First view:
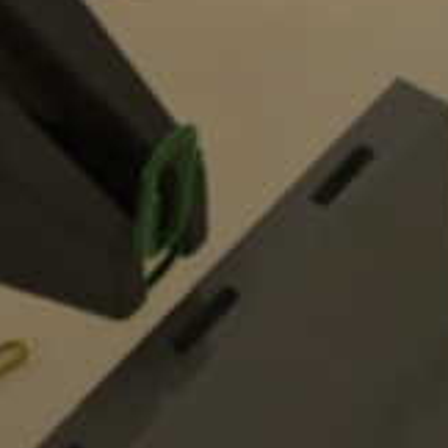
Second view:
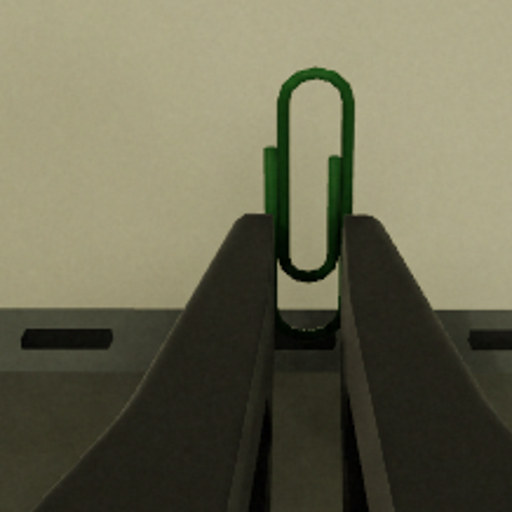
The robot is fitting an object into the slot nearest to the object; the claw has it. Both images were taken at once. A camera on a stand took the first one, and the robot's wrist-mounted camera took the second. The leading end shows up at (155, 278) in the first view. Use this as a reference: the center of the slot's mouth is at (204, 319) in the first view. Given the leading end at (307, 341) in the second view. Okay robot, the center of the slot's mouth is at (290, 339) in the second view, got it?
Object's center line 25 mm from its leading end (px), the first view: (174, 156)
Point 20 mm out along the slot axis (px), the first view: (173, 193)
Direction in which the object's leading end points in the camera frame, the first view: [-0.05, 0.58, 0.81]
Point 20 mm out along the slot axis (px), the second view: (289, 212)
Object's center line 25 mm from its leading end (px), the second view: (309, 110)
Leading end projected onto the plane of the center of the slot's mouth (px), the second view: (307, 374)
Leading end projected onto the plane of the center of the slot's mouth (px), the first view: (164, 312)

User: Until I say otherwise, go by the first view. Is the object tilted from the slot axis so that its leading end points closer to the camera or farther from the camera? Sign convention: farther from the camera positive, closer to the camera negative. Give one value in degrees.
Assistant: 14.3

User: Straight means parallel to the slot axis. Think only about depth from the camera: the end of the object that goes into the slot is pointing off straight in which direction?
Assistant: Away from the camera

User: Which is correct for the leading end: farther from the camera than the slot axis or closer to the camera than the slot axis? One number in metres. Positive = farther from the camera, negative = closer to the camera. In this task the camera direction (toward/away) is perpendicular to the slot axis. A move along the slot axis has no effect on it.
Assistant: 0.0021

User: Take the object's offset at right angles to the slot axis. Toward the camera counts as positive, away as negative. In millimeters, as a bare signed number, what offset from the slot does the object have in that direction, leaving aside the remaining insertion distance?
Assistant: -2.1

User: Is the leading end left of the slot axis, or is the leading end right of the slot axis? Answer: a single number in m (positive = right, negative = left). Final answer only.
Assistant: -0.0037

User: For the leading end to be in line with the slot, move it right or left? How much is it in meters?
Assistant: Right, 0.0037 m

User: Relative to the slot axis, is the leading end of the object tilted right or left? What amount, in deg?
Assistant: Left, 10.3 degrees

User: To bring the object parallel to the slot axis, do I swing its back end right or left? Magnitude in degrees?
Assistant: Left, 10.3 degrees
